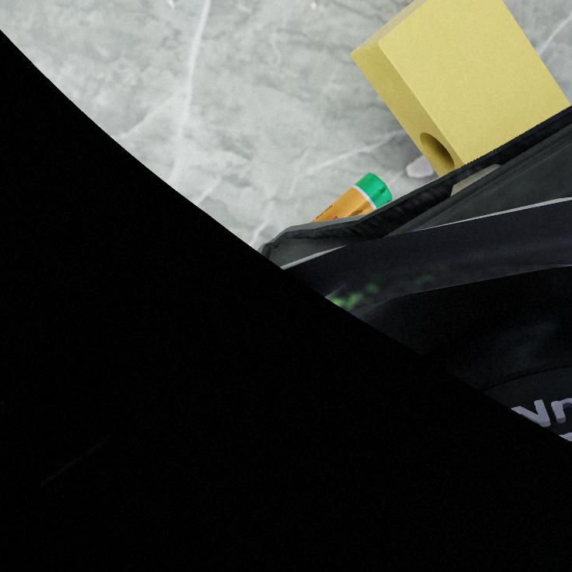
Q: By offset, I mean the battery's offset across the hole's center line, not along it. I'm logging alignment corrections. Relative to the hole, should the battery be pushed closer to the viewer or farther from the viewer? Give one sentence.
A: It should be pushed closer to the viewer.
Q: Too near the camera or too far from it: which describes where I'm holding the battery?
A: Too far from it.
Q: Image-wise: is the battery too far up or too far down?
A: Too far up
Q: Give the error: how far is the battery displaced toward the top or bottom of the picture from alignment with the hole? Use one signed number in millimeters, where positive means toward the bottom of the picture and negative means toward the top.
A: -3.2 mm
